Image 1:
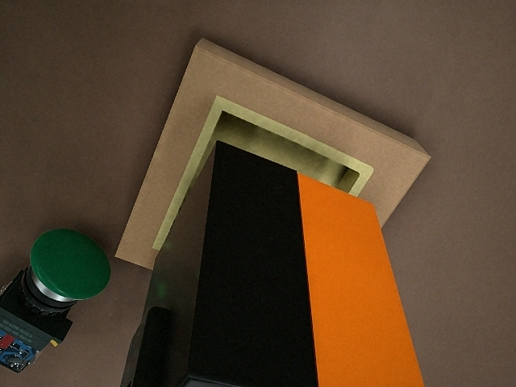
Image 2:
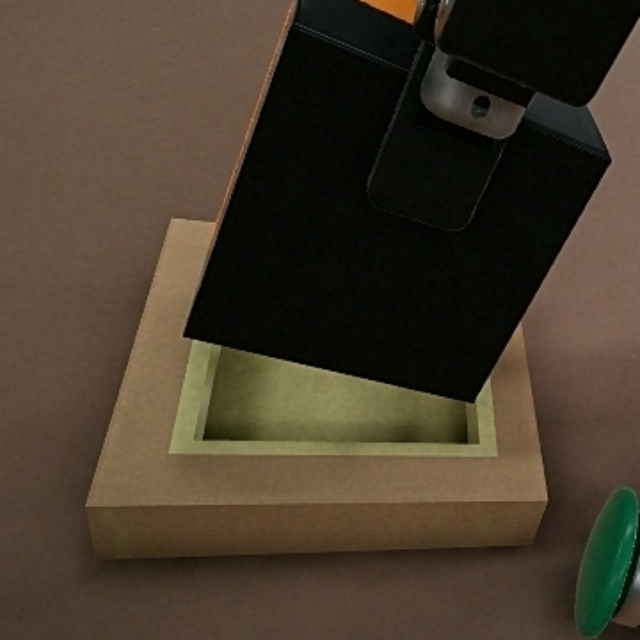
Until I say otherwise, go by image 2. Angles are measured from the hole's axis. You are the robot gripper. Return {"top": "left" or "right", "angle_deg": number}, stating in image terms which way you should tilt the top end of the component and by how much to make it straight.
{"top": "left", "angle_deg": 14.1}
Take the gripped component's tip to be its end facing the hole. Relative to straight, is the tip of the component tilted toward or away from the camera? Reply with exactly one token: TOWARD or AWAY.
TOWARD
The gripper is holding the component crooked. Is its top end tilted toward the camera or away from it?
away
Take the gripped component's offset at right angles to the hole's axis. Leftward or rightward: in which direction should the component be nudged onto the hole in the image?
Rightward
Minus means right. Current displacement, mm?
2.9 mm
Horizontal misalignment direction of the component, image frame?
left
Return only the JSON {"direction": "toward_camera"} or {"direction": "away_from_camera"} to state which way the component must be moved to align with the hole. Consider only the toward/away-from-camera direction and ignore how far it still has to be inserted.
{"direction": "away_from_camera"}
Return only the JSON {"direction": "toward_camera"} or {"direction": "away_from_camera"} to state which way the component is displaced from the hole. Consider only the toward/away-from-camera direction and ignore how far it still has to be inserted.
{"direction": "toward_camera"}
